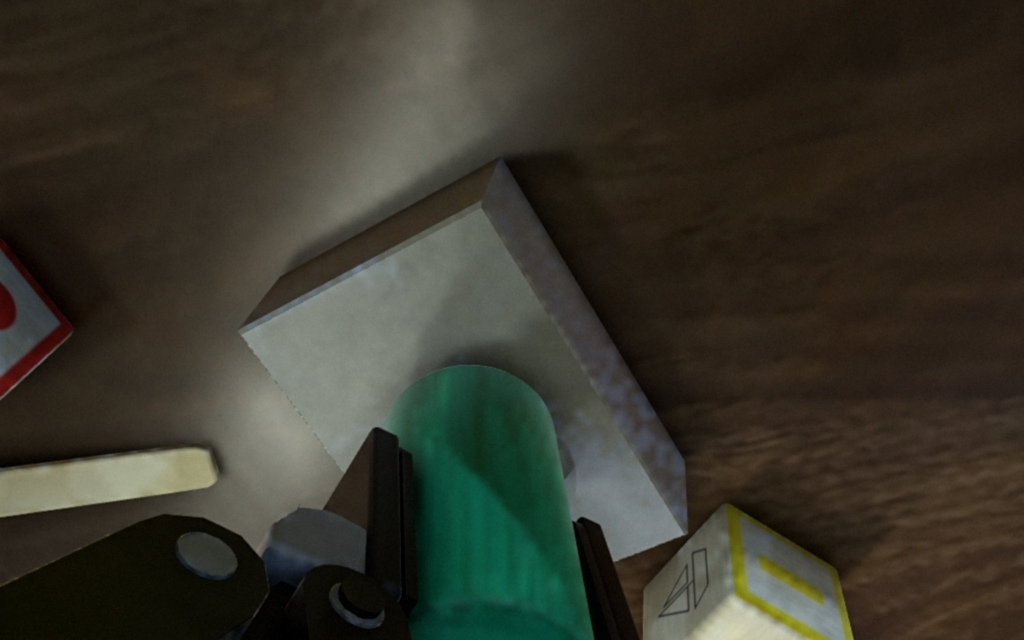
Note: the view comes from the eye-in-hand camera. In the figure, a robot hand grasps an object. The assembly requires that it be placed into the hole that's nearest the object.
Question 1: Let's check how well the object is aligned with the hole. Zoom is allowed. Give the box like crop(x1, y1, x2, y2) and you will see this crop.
crop(190, 60, 770, 640)
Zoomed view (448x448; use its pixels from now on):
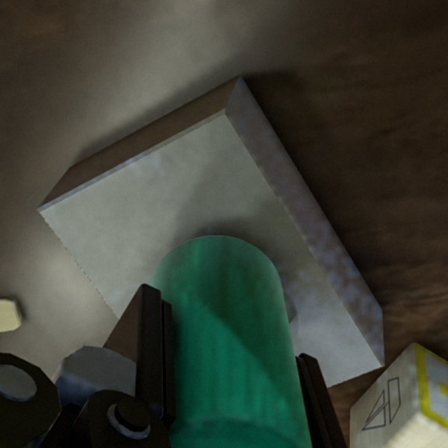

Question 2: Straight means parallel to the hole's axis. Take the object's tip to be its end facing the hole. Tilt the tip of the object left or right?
Right

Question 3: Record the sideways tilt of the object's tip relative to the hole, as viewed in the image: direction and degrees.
Left, 9.8°

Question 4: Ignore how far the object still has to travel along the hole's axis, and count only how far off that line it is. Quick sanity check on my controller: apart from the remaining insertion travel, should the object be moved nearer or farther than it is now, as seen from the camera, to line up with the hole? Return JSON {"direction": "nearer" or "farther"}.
{"direction": "farther"}

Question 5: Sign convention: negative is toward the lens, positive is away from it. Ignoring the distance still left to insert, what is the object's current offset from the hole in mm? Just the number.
-12

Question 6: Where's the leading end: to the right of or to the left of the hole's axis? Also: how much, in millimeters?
6 mm left

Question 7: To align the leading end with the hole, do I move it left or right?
Right

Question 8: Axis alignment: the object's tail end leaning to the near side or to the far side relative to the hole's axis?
Near side

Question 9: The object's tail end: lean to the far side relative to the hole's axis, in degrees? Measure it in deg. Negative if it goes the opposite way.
-3.6
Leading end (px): [215, 292]
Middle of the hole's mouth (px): [233, 322]
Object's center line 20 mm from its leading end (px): [217, 345]
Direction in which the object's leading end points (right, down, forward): [-0.06, -0.42, 0.91]
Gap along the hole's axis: 8 mm
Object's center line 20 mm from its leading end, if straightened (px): [199, 347]
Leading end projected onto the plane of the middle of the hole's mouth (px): [220, 274]
